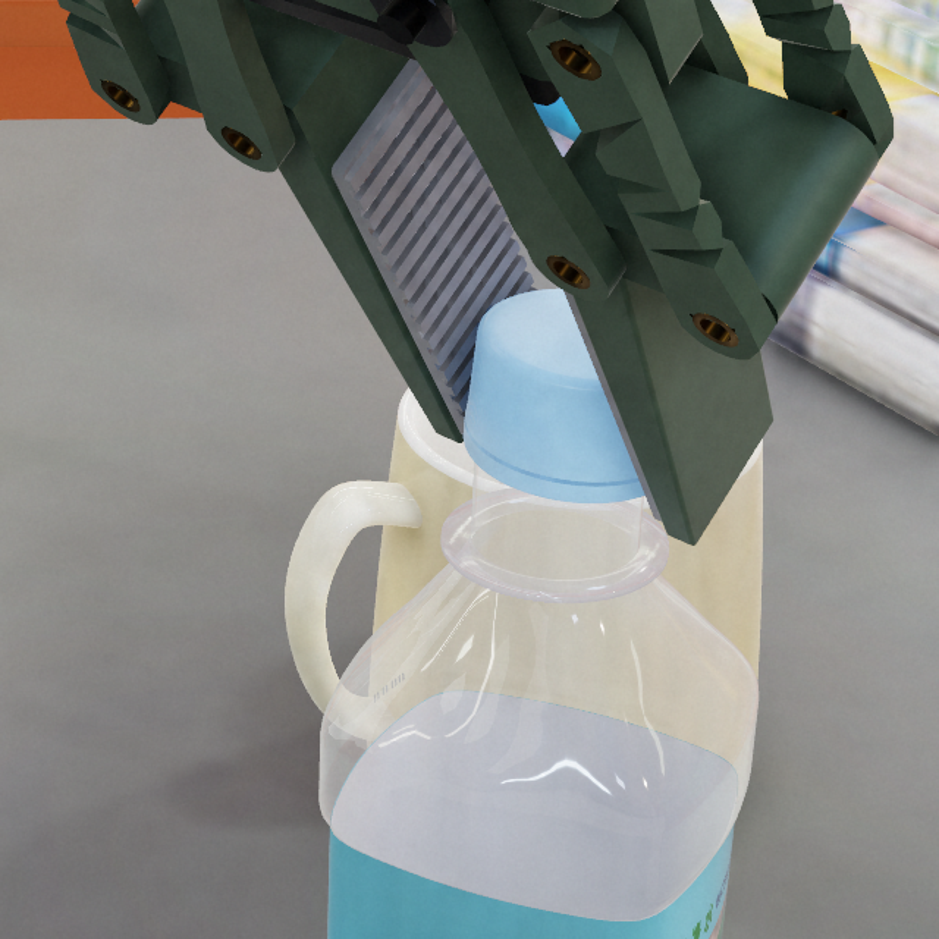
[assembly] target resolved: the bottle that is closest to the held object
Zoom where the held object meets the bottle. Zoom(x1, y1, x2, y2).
zoom(340, 320, 790, 770)
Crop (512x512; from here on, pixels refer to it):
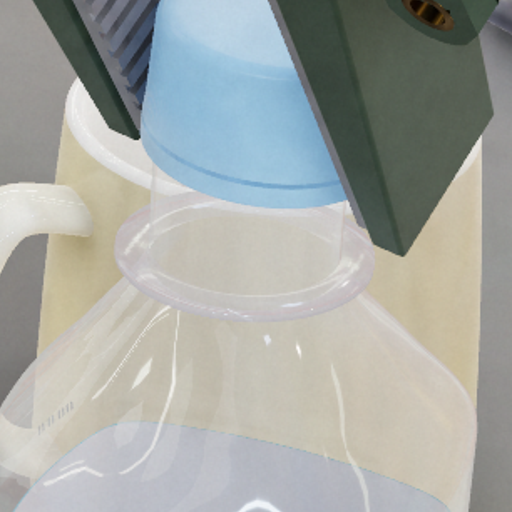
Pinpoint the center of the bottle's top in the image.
[245, 247]
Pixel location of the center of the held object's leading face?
[262, 147]
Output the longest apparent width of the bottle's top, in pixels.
257 px
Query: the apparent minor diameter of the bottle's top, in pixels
123 px
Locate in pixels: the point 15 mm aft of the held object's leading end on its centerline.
[277, 43]
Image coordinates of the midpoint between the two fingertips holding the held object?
[293, 108]
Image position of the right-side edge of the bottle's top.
[376, 255]
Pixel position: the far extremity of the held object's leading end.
[266, 89]
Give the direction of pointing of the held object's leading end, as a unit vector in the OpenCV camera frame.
[-0.10, 0.86, 0.49]
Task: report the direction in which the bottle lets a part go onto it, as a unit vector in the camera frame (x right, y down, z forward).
[-0.04, 0.89, 0.46]
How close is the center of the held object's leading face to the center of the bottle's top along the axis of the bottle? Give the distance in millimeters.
14 mm
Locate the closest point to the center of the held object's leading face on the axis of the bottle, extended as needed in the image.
[251, 151]
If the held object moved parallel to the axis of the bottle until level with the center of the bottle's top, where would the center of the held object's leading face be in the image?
[256, 242]
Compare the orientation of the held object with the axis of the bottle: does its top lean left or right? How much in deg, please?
Right, 4 degrees
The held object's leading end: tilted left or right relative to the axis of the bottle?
Left
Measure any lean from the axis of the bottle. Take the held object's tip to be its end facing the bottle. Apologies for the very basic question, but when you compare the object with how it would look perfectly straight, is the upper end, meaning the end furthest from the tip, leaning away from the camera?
No
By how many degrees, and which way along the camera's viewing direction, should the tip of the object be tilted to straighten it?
2° toward the camera
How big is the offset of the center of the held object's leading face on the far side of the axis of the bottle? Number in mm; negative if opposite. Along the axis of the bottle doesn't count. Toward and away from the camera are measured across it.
1
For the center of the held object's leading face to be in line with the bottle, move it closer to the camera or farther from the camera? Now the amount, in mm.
Closer, 1 mm
